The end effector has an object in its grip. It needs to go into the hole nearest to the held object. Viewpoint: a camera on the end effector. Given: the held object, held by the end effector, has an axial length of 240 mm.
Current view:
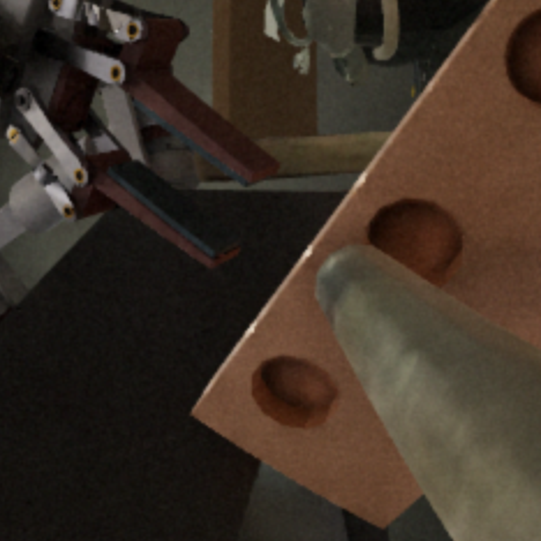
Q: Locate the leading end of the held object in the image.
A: (357, 284)

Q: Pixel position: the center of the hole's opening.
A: (413, 246)

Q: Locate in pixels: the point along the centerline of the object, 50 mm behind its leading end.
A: (392, 329)

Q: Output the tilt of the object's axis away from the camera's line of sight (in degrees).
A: 16°

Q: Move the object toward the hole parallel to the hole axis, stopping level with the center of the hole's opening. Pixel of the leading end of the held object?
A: (360, 274)

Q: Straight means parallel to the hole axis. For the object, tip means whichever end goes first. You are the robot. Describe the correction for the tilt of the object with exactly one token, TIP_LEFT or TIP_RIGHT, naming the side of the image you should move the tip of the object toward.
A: TIP_RIGHT

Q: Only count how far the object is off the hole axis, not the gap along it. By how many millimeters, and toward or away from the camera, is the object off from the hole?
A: 14.5 mm away from the camera.

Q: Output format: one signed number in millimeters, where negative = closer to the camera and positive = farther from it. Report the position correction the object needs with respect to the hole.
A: -14.5

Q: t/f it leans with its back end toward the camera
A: true

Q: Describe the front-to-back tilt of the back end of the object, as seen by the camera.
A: Leaning toward the camera

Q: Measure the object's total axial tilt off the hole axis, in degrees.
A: 22°
